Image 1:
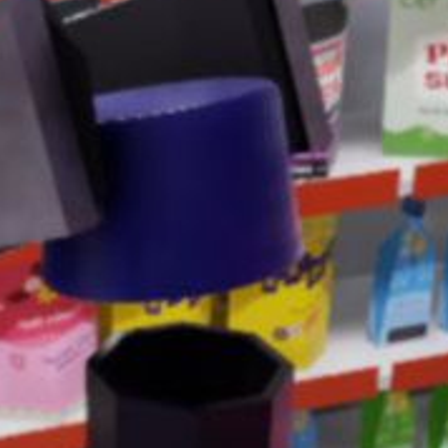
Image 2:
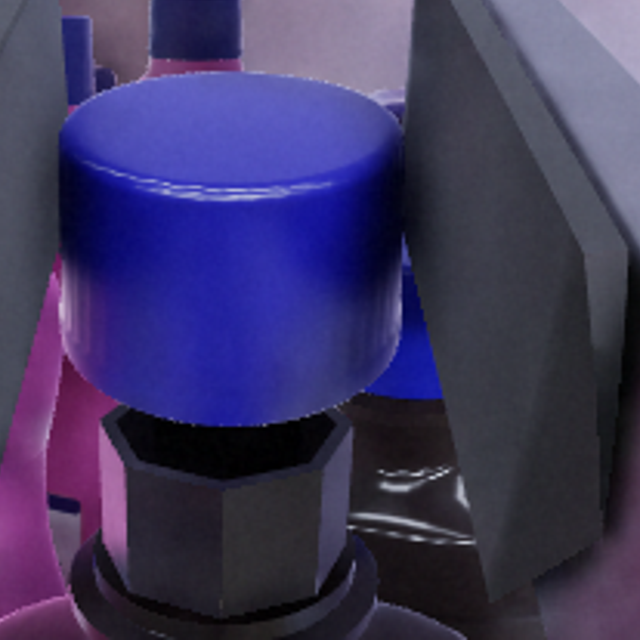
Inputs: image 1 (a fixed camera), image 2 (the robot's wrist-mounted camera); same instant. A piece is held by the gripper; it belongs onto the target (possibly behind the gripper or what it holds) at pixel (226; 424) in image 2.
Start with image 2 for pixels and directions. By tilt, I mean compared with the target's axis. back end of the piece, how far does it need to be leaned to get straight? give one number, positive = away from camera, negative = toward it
+11°
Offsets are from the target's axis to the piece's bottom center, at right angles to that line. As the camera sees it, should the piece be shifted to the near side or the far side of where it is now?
the far side
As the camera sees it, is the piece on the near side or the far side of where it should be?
the near side
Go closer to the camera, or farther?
Farther.
